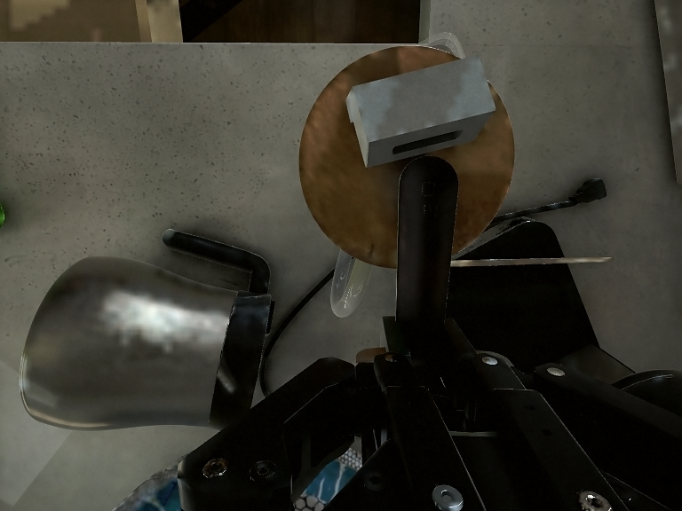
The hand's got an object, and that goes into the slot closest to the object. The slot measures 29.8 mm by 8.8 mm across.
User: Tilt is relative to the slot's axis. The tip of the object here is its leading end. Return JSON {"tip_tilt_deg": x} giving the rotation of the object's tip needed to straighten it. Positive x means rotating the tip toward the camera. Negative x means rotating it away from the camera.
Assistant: {"tip_tilt_deg": -5}
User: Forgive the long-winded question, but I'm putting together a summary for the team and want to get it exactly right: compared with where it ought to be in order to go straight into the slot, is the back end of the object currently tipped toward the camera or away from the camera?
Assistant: Away
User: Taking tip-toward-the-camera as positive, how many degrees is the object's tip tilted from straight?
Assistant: 5 degrees
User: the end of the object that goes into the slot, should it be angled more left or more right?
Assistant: left
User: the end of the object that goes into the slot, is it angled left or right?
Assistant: right
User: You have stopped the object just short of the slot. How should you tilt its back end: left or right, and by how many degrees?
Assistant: Right, 20°
